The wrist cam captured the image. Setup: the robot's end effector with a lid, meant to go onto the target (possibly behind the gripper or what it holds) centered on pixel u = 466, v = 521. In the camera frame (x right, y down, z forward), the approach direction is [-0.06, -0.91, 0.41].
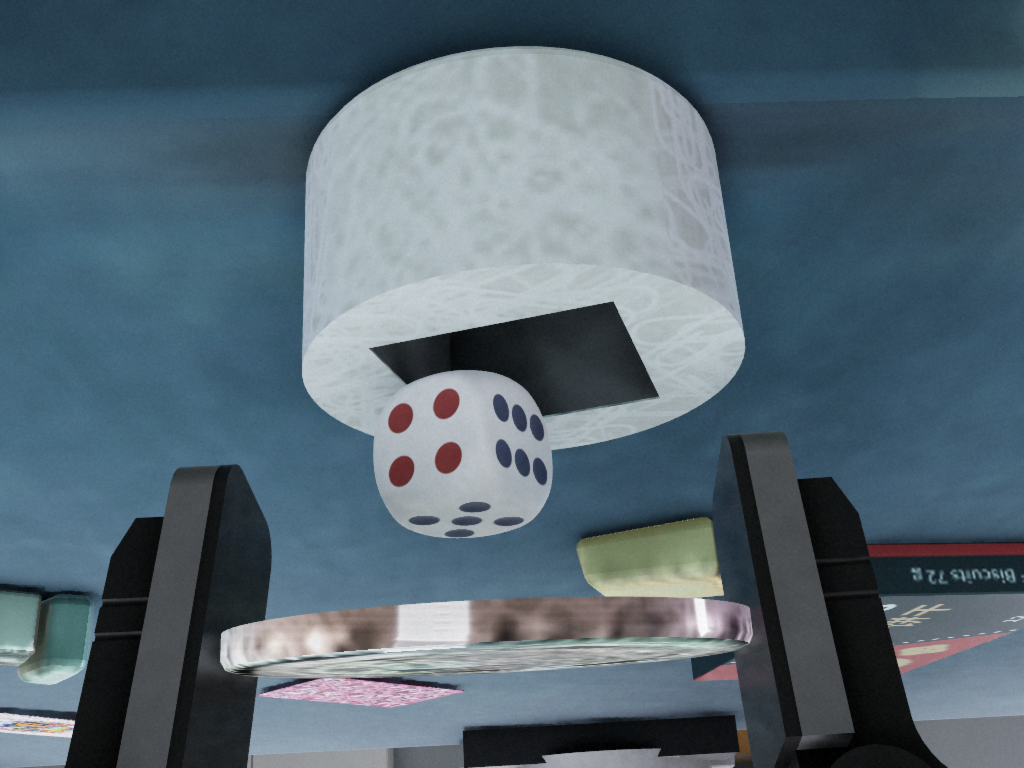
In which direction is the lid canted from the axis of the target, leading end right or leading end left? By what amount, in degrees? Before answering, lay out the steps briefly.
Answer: Leading end at (487, 627)
10 mm back along its center line: (491, 717)
If it were straight, that would be at (492, 716)
The difference has a component of 0.5 px left
At about 8.9 px/mm, that's 0.5 / 8.9 = 0.1 mm
Its tail end leans asin(0.1 / 10) = 1° that way, so its leading end points right
So: right, 1°

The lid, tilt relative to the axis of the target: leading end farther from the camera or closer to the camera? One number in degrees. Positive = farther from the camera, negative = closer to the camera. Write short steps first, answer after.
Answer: Leading end at (487, 627)
10 mm back along its center line: (491, 717)
If it were straight, that would be at (492, 716)
The difference has a component of 1.7 px farther from the camera
At about 1.27 px/mm, that's 1.7 / 1.27 = 1.3 mm
Its tail end leans asin(1.3 / 10) = 7° that way, so its leading end points closer to the camera
So: -7

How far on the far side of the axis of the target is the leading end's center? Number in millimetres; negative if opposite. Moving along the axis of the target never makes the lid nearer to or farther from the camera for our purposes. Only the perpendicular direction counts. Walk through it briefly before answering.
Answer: Leading end at (487, 627), target at (466, 521)
Gap along the axis ≈ 15.0 mm
Pushed straight on, it lands at (481, 503)
Its miss has a component of 17.1 px closer to the camera
Scale that way ≈ 2.49 px/mm
Offset = 17.1 / 2.49 = 6.9 mm
So: -6.9
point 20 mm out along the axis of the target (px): (473, 682)
